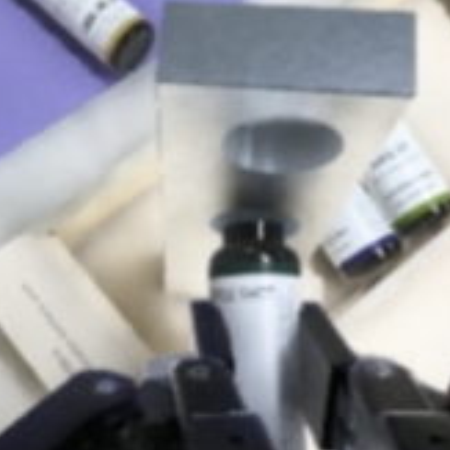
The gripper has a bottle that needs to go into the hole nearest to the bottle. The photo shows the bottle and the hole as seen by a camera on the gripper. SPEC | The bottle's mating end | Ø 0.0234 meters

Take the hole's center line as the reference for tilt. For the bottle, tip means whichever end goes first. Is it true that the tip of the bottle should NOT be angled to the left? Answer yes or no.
yes
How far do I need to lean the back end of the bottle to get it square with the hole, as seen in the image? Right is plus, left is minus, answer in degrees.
-4.8°
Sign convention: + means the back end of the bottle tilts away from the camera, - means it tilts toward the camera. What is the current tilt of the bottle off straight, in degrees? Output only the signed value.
+9.4
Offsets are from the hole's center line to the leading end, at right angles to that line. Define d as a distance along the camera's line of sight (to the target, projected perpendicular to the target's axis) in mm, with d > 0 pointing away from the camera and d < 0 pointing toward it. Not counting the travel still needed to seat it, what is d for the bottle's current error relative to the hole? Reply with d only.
-3
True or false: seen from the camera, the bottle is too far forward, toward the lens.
True
